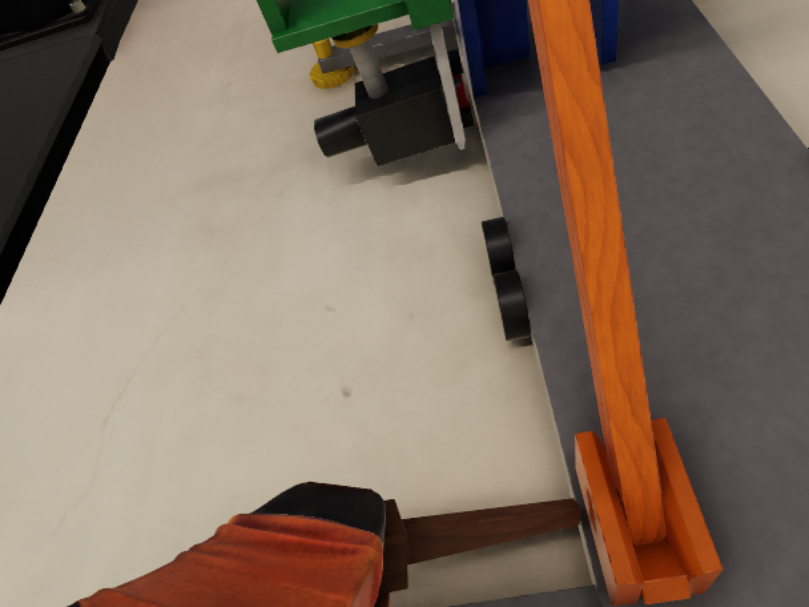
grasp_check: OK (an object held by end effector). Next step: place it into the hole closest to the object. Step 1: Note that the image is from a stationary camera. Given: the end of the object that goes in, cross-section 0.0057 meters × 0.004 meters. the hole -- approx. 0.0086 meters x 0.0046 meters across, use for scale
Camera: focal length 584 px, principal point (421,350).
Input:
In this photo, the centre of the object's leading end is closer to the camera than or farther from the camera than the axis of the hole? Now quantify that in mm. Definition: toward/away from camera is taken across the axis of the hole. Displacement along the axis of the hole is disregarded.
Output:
Can't tell exactly from this view: somewhere between 9.0 mm closer and 5.0 mm farther. A closer look or another angle would help.
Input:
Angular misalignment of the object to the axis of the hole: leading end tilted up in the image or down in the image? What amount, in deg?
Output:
0 deg
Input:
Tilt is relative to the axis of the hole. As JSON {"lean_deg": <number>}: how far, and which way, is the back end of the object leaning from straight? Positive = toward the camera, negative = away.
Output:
{"lean_deg": 21}
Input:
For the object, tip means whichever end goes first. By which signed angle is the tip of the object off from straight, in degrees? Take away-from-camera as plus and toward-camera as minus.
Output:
+21°
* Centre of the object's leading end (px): (576,511)
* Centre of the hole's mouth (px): (591,510)
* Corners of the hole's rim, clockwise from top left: (586,487), (590,498), (597,533), (592,520)
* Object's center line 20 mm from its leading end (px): (492,526)
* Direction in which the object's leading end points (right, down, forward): [0.97, -0.10, 0.22]
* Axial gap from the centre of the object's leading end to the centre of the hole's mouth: 3.3 mm
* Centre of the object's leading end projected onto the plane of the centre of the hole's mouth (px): (591,508)
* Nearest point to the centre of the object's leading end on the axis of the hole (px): (577,512)
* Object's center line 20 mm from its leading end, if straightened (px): (488,527)
